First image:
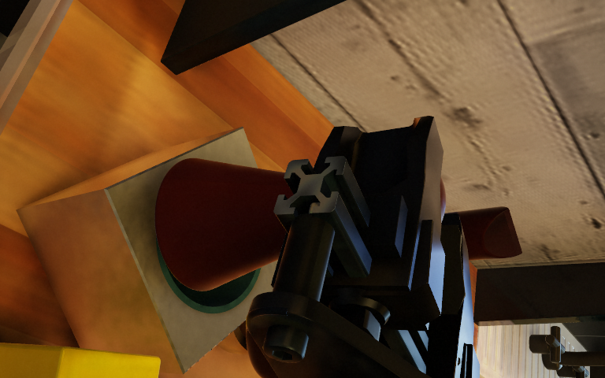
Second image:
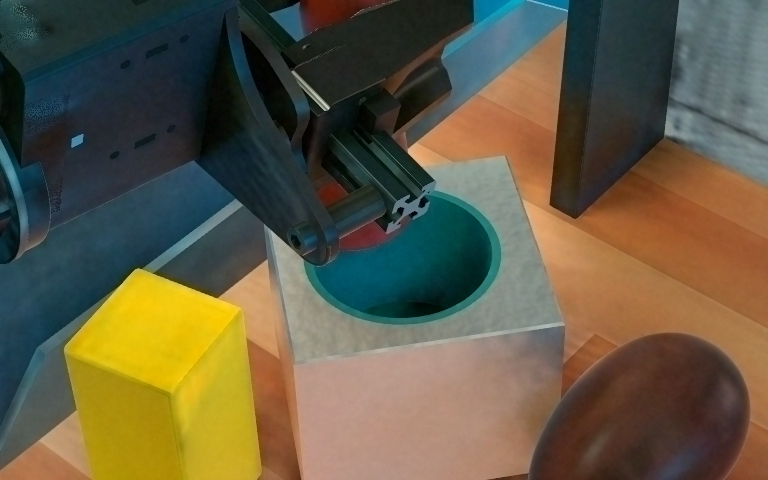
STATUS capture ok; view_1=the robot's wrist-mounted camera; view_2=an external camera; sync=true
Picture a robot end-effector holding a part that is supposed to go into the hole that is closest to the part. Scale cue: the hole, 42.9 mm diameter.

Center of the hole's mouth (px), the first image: [215, 240]
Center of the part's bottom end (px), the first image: [198, 224]
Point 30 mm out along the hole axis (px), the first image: [284, 231]
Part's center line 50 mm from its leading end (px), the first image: [356, 203]
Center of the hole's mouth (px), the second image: [402, 253]
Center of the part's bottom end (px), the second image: [333, 193]
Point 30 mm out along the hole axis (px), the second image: [399, 157]
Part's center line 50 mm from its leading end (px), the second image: [367, 31]
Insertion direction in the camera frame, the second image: [0.03, 0.72, 0.69]
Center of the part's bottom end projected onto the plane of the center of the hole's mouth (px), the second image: [335, 230]
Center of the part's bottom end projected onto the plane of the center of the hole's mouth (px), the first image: [171, 228]
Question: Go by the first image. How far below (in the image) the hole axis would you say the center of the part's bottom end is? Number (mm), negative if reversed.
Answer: -5.6
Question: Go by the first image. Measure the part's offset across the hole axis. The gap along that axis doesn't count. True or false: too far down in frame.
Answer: False
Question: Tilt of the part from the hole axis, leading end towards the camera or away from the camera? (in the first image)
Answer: Towards
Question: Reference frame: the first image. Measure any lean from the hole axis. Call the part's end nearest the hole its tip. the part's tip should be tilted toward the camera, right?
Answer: no
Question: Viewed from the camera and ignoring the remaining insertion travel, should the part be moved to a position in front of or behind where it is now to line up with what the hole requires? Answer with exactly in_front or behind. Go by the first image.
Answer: behind
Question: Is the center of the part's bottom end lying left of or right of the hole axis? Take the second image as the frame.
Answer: Left
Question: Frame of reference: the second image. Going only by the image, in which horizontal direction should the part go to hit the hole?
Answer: Rightward
